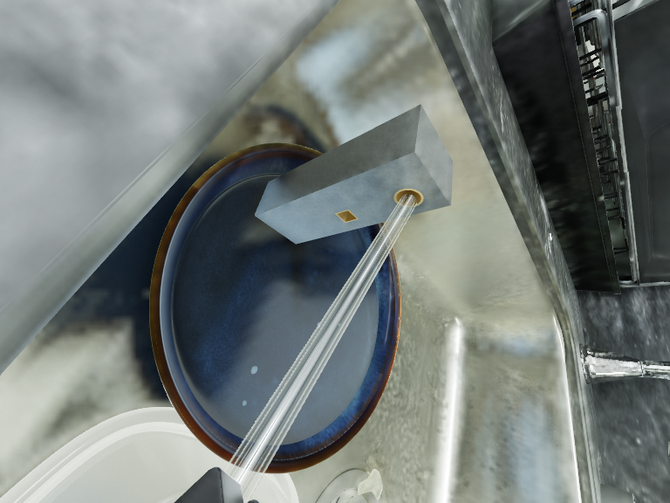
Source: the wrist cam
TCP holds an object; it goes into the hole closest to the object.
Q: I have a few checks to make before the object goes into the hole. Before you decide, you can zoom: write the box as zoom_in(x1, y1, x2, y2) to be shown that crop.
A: zoom_in(360, 180, 460, 280)
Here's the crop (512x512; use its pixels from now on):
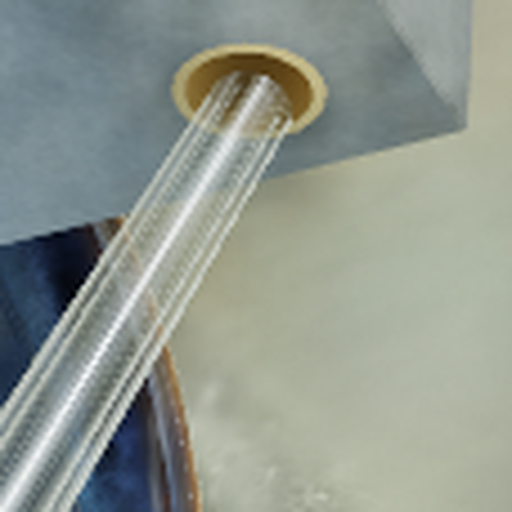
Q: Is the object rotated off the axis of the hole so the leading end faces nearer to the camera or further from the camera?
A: further
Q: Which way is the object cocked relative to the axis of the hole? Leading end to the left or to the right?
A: right
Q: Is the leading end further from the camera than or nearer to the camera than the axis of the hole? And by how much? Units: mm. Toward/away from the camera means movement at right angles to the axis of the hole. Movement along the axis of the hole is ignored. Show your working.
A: Leading end at (250, 108), hole at (248, 93)
Gap along the axis ≈ 1.9 mm
Pushed straight in, it lands at (252, 93)
Its miss has a component of 1.2 px nearer to the camera
Scale that way ≈ 6.76 px/mm
Offset = 1.2 / 6.76 = 0.2 mm
Answer: nearer, 0.2 mm
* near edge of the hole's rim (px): (253, 52)
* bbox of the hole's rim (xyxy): [184, 52, 312, 132]
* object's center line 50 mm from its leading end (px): (42, 446)
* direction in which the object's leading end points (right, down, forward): [0.47, -0.61, 0.64]
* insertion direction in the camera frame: [0.22, -0.87, 0.45]
